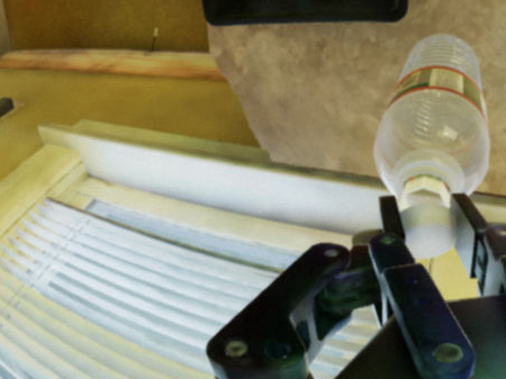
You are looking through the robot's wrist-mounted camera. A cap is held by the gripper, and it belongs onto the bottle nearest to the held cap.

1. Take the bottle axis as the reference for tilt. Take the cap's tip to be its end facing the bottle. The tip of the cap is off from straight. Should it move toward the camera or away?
away
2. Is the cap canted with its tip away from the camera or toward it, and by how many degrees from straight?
Tip toward the camera, 11°
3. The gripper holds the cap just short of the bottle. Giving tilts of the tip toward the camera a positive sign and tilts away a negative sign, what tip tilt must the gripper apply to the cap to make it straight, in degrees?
-11°
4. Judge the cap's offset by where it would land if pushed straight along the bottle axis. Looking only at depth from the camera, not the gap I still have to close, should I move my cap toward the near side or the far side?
Toward the near side.
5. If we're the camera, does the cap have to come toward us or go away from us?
toward us
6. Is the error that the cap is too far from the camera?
Yes
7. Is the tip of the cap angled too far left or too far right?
Too far left
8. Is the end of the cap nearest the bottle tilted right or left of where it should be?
left
